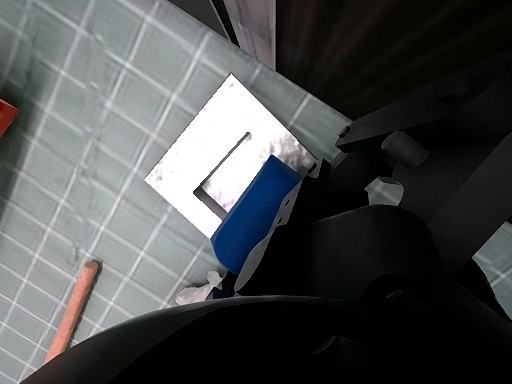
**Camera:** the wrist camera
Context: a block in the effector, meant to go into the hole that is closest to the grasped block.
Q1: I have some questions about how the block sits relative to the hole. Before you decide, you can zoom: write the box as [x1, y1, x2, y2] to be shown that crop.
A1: [150, 50, 430, 330]
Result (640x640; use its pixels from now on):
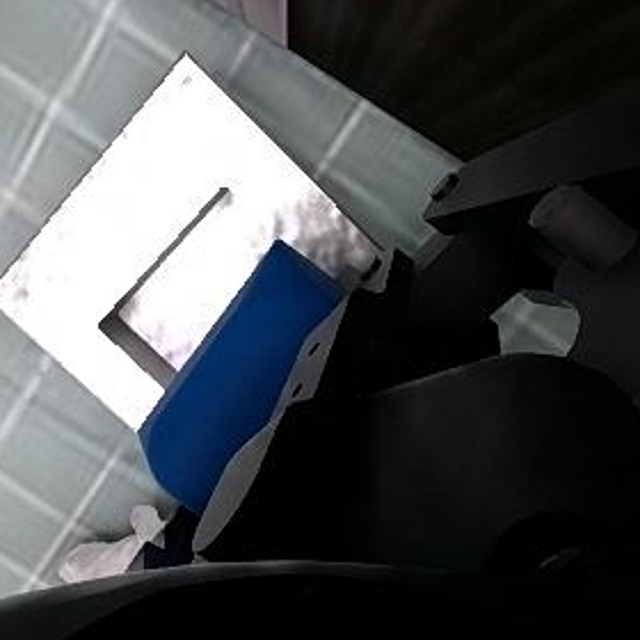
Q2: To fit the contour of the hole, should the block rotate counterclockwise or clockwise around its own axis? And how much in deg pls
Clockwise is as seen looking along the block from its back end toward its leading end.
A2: Clockwise, 8°
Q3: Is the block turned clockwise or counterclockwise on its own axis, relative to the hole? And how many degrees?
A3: Counterclockwise, 8°
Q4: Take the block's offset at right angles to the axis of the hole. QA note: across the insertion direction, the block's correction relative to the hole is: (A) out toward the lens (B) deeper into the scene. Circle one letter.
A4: A
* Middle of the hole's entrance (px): (228, 326)
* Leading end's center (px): (297, 372)
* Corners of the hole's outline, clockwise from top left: (224, 183), (368, 325), (232, 452), (95, 326)
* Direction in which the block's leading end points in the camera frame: [0.09, -0.21, 0.97]
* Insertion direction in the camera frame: [0.09, -0.21, 0.97]
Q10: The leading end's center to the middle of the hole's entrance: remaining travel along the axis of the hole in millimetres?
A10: Unclear when looking along the axis: roughly 0 to 17 mm. A look from the side would settle it.
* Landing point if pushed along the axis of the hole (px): (296, 367)
